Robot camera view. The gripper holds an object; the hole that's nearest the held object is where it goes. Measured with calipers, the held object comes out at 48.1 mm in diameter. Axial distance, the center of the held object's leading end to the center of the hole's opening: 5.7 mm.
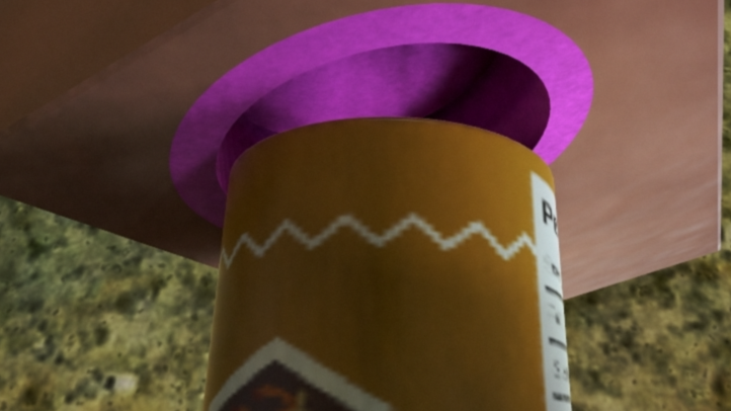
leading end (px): x=390, y=190
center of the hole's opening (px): x=386, y=157
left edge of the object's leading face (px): x=238, y=193
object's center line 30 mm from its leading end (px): x=386, y=394
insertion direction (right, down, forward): [-0.19, -0.88, 0.43]
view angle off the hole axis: 60 degrees
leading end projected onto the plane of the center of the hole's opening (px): x=382, y=158
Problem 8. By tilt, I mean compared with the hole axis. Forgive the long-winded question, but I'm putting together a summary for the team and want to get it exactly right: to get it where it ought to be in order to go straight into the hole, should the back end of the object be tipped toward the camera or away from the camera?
Toward
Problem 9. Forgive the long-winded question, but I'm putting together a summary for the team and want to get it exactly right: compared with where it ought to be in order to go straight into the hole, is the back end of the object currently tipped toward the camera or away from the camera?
Away
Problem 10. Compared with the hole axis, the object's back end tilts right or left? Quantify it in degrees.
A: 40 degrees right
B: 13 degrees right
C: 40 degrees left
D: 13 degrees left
D
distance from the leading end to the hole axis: 0.6 mm
